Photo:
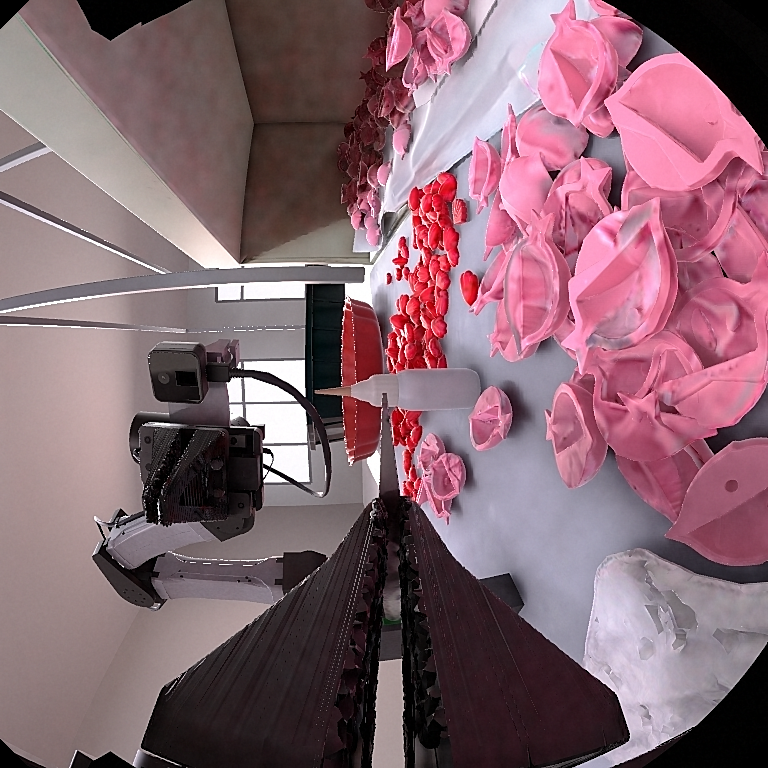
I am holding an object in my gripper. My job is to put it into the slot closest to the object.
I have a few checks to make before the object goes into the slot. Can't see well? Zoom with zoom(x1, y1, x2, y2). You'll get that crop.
zoom(350, 560, 450, 660)
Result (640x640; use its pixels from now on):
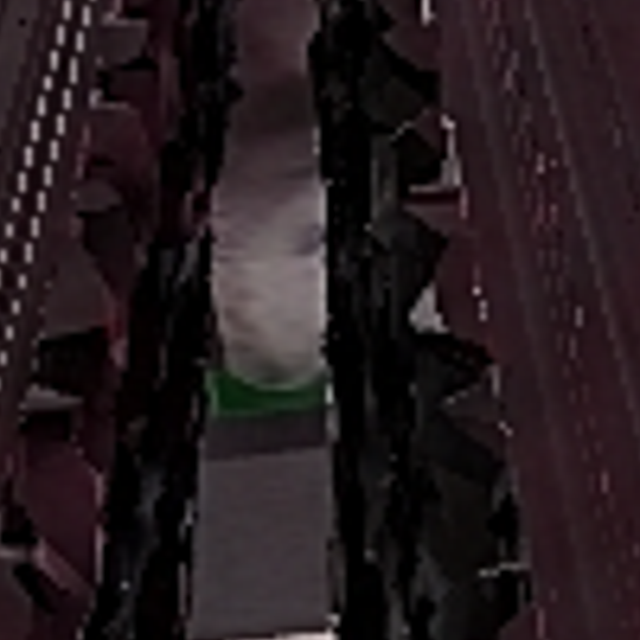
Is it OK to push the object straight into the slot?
No. Swing the object's tail end 5.0° to the right and 6.0° further from the camera, pivoting on its leading end. Turn it 8.6° anticlockwise, as seen from its tail end. Then guide it straight in.
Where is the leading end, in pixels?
(291, 375)
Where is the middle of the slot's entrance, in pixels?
(291, 385)
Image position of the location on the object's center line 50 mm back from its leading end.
(274, 39)
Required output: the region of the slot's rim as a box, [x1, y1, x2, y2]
[212, 355, 369, 414]
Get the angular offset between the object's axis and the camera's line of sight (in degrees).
21.7°
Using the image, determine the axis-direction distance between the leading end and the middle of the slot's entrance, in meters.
0.0016 m
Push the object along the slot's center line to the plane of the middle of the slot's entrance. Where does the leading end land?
(289, 385)
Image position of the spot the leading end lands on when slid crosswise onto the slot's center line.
(293, 375)
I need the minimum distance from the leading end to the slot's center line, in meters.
0.0001 m
